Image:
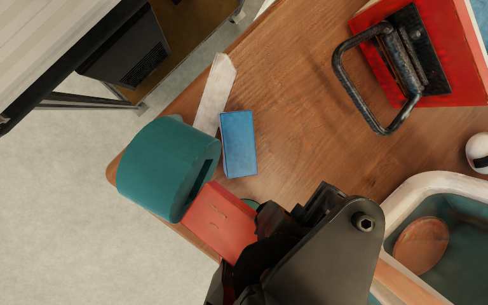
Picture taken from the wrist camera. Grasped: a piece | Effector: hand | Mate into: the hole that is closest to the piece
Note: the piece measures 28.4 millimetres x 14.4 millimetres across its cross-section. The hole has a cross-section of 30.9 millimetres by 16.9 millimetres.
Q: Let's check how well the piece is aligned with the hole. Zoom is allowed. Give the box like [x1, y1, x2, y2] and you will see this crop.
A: [130, 120, 280, 270]
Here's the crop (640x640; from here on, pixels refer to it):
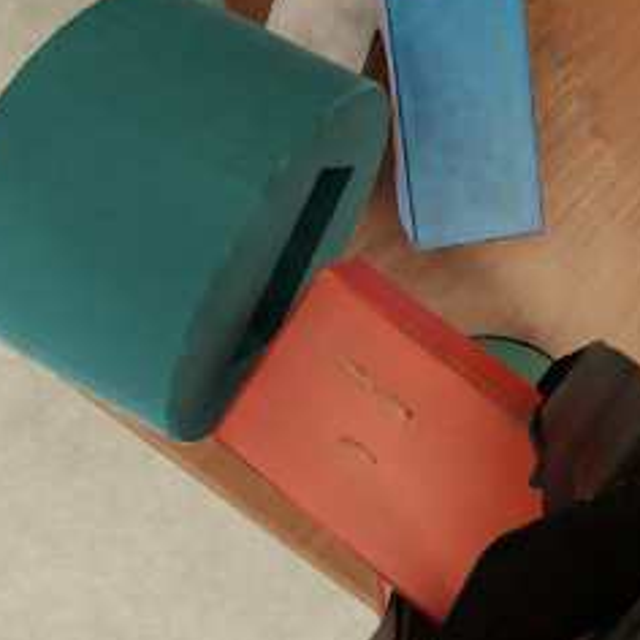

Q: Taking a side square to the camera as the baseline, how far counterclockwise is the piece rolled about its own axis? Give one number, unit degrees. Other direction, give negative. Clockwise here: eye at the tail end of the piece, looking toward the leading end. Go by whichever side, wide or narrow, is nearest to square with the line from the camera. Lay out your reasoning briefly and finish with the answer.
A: Across its leading end, its midline runs from (232, 423) to (341, 257)
Square to the camera, that would run from (217, 427) to (350, 260)
So it's rolled about 22° counterclockwise
Final answer: +22

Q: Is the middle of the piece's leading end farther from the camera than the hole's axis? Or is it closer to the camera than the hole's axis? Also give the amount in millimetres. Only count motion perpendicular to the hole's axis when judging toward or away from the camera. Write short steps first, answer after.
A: Leading end at (286, 341), hole at (295, 261)
Gap along the axis ≈ 5.4 mm
Pushed straight in, it lands at (252, 323)
Its miss has a component of 6.2 px closer to the camera
Scale that way ≈ 1.76 px/mm
Offset = 6.2 / 1.76 = 3.5 mm
Final answer: closer, 3.5 mm

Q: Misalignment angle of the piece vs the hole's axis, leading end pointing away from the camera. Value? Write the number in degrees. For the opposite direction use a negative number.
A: +2

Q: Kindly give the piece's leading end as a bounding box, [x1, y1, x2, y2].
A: [206, 254, 359, 437]

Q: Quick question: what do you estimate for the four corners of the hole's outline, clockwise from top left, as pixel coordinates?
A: (321, 168), (355, 165), (272, 341), (227, 368)

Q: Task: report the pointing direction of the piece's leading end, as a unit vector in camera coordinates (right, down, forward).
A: [-0.81, -0.55, 0.20]
